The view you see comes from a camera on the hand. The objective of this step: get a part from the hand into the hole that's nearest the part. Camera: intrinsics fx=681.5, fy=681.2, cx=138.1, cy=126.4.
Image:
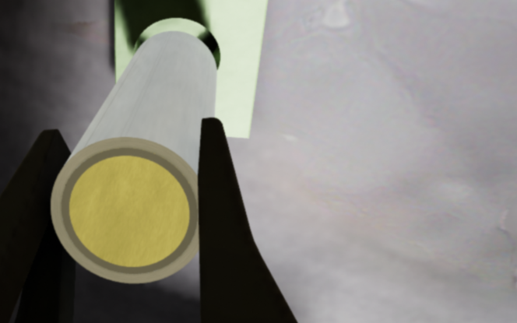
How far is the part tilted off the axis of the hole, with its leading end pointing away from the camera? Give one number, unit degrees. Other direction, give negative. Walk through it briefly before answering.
If it were straight, the part would be seen about 32° from end-on
It's seen about 14° from end-on
Its rear end leans 32 - 14 = 18° closer to the camera, so its leading end points farther from the camera
=> +18
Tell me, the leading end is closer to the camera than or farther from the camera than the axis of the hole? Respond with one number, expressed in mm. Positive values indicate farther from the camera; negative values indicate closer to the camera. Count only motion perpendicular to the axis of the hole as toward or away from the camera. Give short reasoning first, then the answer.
Leading end at (173, 74), hole at (176, 57)
Gap along the axis ≈ 10.9 mm
Pushed straight in, it lands at (175, 57)
Its miss has a component of 0.6 px farther from the camera
Scale that way ≈ 2.51 px/mm
Offset = 0.6 / 2.51 = 0.2 mm
=> +0.2
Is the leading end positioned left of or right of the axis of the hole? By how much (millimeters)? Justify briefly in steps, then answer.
Leading end at (173, 74), hole at (176, 57)
Gap along the axis ≈ 10.9 mm
Pushed straight in, it lands at (175, 57)
Its miss has a component of 1.7 px left
Scale that way ≈ 2.89 px/mm
Offset = 1.7 / 2.89 = 0.6 mm
=> left, 0.6 mm
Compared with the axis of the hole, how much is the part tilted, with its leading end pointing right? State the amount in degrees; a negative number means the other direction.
+3
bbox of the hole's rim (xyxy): [133, 18, 220, 93]
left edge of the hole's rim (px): (133, 53)
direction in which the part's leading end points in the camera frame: [0.12, -0.30, 0.95]
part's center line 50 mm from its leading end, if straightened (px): (163, 169)
